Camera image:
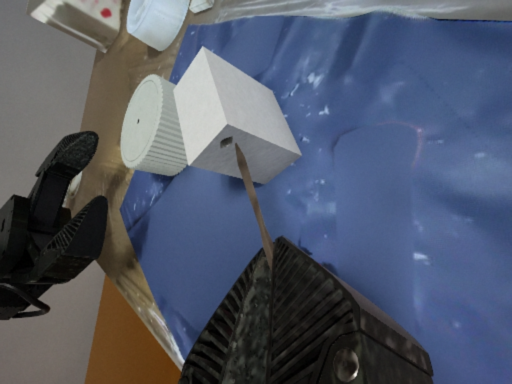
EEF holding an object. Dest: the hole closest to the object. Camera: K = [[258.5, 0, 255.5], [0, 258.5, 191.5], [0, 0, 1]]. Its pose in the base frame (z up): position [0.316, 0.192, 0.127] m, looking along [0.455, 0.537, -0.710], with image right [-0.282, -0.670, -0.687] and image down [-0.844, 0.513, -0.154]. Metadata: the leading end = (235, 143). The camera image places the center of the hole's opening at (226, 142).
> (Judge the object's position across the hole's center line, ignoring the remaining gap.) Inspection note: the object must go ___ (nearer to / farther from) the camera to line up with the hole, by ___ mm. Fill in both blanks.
Farther from, 2.7 mm
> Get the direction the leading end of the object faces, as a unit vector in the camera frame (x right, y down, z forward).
[-0.28, -0.84, 0.47]
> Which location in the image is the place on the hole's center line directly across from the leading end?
(228, 149)
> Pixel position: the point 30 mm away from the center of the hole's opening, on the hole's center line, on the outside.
(242, 195)
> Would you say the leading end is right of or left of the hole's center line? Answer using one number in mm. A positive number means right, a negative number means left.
+4.0
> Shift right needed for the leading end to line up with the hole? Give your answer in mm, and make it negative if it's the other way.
-4.0
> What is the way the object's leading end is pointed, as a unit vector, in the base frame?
[1.00, 0.01, -0.01]
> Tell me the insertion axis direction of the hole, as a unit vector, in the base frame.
[1.00, 0.00, 0.00]
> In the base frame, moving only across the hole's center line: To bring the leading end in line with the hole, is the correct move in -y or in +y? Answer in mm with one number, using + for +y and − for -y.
+4.8
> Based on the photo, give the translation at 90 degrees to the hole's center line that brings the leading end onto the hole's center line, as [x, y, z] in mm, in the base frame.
[0.0, 4.8, 0.5]
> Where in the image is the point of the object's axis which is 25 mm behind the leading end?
(250, 188)
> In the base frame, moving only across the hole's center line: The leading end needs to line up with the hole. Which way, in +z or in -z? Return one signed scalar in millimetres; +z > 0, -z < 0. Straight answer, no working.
+0.5
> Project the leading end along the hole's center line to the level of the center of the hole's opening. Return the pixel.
(233, 136)
